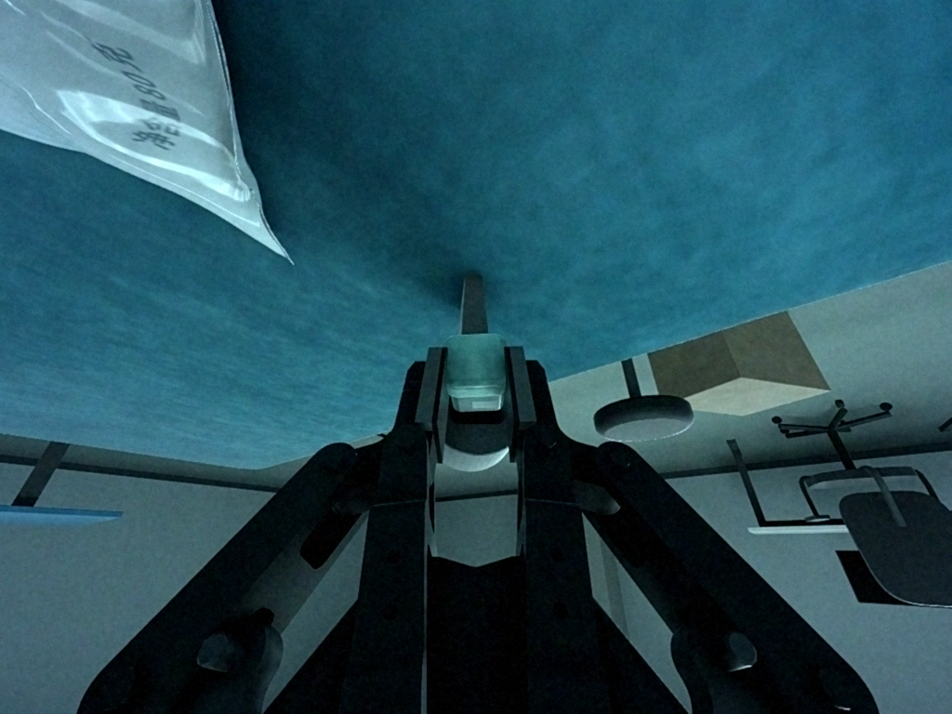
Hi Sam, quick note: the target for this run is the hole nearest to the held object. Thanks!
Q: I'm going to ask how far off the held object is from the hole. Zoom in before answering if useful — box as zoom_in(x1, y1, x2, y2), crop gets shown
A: zoom_in(430, 340, 530, 440)
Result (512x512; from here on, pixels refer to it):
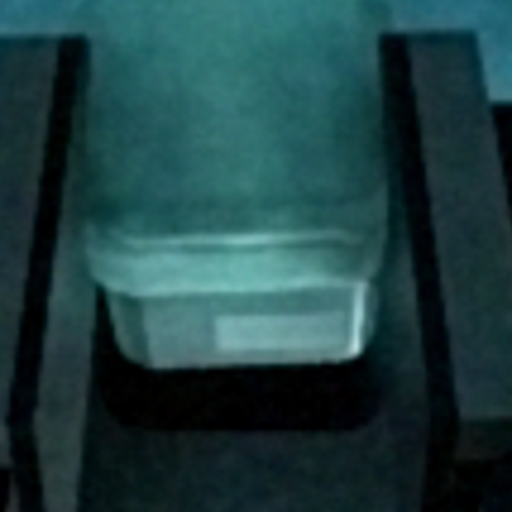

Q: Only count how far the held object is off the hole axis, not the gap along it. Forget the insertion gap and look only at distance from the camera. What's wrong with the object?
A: Too far from the camera.

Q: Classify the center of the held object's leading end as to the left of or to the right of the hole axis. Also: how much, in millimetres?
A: left, 1.1 mm

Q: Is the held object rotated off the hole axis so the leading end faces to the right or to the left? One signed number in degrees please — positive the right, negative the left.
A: 8

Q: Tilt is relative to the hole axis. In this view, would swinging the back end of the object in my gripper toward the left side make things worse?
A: Yes
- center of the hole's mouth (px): (241, 314)
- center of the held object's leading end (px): (243, 269)
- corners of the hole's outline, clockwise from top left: (101, 201), (372, 209), (388, 432), (98, 428)
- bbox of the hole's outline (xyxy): [98, 201, 388, 432]
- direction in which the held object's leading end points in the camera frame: [0.03, 0.50, 0.87]
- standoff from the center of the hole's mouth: 4.4 mm
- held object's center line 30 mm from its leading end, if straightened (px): (291, 108)
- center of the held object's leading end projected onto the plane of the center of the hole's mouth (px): (237, 288)
